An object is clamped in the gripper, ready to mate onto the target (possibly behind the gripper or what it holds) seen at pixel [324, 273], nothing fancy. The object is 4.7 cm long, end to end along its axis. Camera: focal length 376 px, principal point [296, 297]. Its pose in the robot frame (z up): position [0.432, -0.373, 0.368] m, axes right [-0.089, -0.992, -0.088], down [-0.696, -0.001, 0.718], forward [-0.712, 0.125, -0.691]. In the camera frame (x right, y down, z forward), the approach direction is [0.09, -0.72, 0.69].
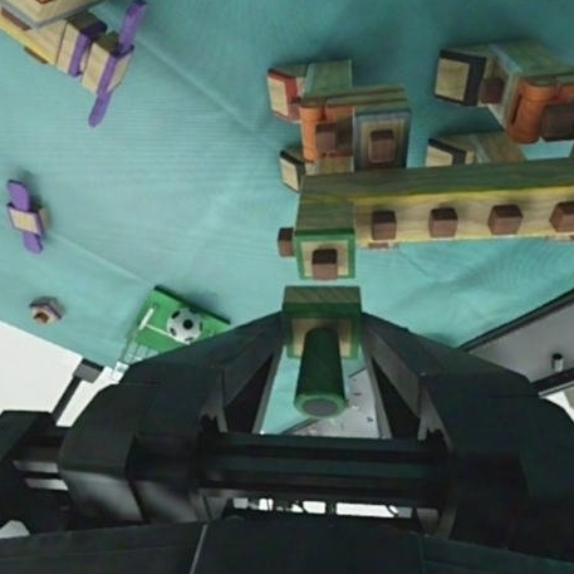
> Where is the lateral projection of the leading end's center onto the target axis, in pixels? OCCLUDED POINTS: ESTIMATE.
[322, 319]

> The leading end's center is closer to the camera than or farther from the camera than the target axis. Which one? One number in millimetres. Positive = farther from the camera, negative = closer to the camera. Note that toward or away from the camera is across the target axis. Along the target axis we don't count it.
-6.2

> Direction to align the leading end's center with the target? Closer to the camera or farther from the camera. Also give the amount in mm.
6.2 mm farther

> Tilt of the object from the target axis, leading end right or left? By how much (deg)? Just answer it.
1 deg left

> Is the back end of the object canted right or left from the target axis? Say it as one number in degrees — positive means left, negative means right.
-1

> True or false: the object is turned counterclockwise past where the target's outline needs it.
False

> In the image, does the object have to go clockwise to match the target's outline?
No.

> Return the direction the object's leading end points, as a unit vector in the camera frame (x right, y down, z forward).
[0.07, -0.71, 0.71]

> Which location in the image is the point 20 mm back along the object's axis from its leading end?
[321, 346]

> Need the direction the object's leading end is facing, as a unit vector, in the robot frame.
[-0.02, 0.02, -1.00]

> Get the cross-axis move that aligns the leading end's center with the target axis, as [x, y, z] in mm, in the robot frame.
[-6.2, 0.4, 0.0]

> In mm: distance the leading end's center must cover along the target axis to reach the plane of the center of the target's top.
30.8 mm

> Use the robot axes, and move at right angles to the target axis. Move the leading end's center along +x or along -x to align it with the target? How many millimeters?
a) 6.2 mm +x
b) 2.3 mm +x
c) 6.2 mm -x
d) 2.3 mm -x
c

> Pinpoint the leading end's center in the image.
[322, 310]

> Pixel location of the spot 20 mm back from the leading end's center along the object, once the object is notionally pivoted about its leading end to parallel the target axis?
[320, 346]

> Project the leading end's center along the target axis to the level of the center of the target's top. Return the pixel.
[324, 264]
